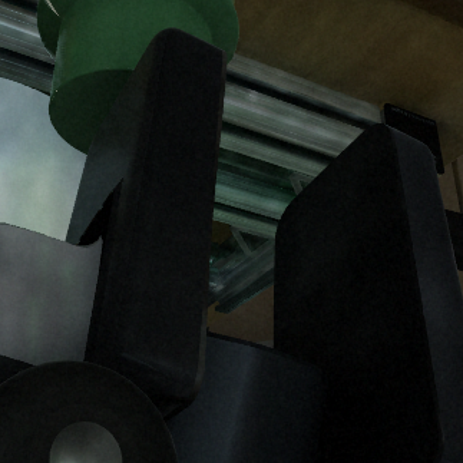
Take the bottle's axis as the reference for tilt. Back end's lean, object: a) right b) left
b
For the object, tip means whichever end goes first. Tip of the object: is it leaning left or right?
Right.
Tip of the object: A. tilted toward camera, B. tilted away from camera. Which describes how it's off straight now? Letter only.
A
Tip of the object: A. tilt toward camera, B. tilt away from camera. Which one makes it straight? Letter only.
B
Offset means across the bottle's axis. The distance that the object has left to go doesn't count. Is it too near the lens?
Yes
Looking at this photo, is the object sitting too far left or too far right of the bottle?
It's sitting too far right.
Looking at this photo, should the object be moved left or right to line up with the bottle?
It should be moved left.
